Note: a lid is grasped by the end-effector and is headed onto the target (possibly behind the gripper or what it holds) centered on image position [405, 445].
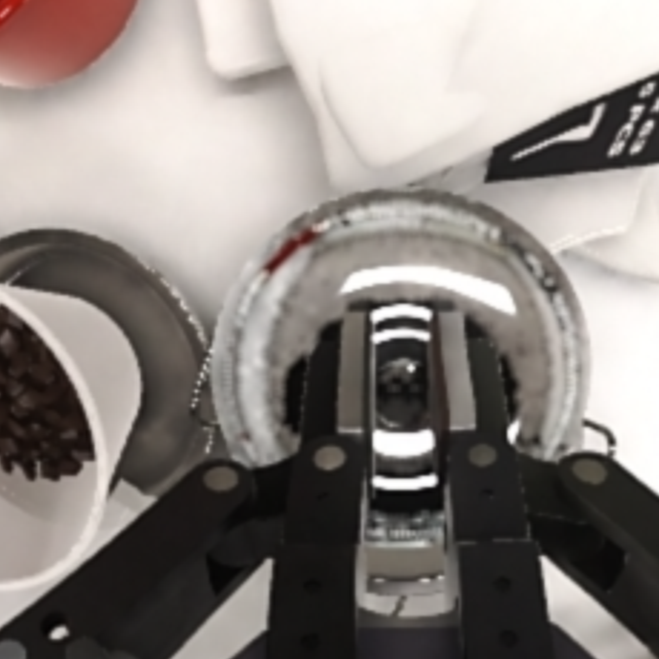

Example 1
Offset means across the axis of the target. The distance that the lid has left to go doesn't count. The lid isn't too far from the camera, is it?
No, it isn't.

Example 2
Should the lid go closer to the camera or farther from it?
Farther

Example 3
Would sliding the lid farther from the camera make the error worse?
No
